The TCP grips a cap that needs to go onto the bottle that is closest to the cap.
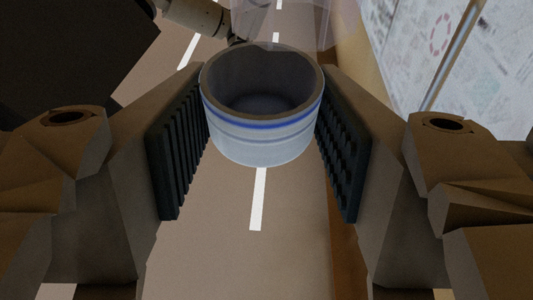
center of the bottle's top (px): [292, 22]
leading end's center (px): [261, 75]
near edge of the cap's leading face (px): [258, 121]
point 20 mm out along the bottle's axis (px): [287, 94]
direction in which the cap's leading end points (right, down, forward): [0.01, -0.62, -0.79]
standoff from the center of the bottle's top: 15.1 mm
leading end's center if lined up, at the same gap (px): [288, 79]
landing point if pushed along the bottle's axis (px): [261, 18]

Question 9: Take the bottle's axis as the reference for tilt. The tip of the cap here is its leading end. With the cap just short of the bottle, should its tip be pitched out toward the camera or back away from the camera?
Back away from the camera

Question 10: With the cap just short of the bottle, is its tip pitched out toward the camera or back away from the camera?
Out toward the camera

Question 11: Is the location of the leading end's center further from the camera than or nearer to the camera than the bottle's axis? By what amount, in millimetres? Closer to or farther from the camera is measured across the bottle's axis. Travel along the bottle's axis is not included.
further, 1.5 mm

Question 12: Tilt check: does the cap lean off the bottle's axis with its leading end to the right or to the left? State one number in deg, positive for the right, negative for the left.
1
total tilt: 5 deg
